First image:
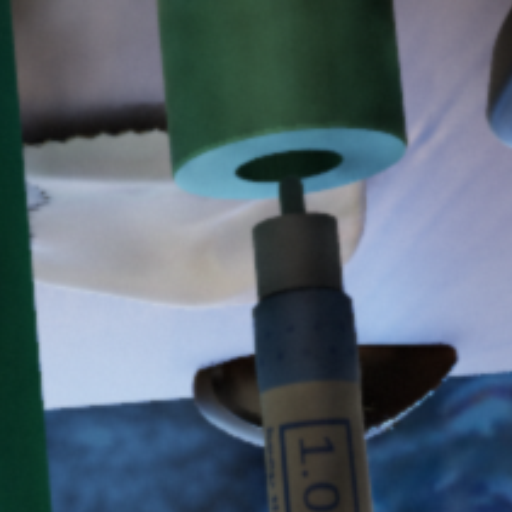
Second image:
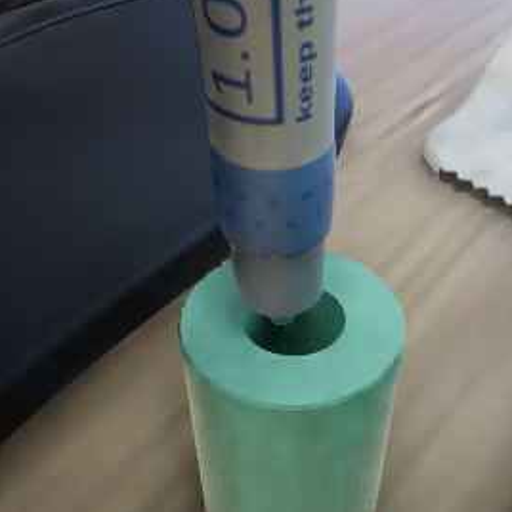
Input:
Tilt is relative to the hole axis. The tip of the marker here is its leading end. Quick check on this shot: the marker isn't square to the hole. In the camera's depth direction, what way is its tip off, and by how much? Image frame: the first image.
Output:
Away from the camera, 4°
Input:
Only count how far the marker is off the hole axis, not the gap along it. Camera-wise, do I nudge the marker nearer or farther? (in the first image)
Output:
farther
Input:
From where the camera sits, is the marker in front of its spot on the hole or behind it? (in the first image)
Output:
in front
